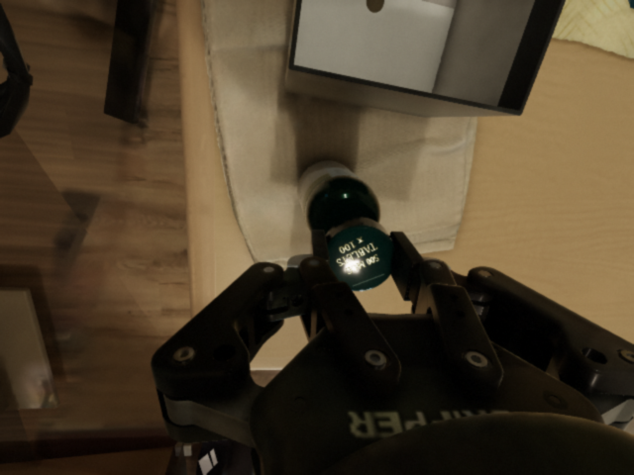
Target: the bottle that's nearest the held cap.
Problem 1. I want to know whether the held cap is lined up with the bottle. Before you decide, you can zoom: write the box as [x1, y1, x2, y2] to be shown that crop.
[270, 170, 420, 320]
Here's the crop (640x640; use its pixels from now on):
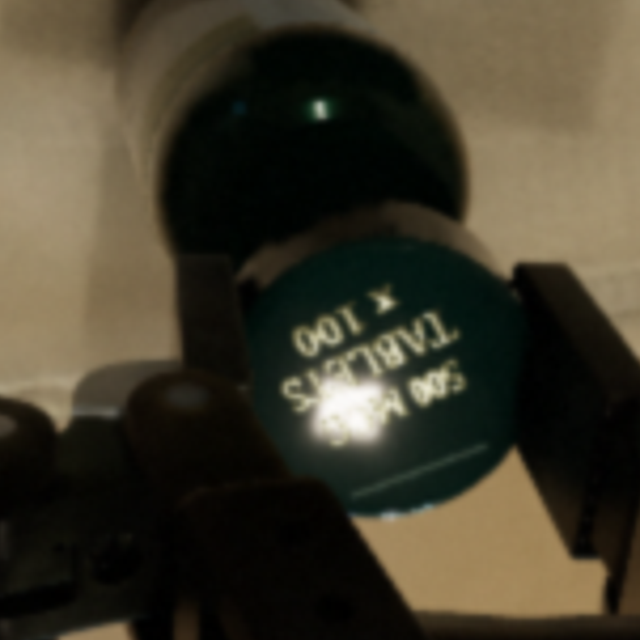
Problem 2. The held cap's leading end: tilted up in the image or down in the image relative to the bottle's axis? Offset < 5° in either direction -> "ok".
ok
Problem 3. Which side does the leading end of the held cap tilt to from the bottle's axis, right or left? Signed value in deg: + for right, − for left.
7
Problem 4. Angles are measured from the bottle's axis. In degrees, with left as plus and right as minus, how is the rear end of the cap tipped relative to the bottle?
+7°
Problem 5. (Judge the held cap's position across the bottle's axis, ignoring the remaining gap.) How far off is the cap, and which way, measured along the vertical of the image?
10.4 mm toward the bottom
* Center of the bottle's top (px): (350, 247)
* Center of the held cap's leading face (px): (367, 339)
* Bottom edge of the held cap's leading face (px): (360, 467)
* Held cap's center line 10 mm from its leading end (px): (377, 373)
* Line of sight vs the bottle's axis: 24°
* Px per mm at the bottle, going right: 7.2
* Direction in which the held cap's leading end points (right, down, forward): [0.00, -0.40, 0.91]
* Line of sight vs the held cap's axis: 27°
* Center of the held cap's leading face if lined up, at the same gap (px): (363, 266)
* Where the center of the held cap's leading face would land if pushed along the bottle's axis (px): (354, 316)
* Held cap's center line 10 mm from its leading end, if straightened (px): (386, 371)
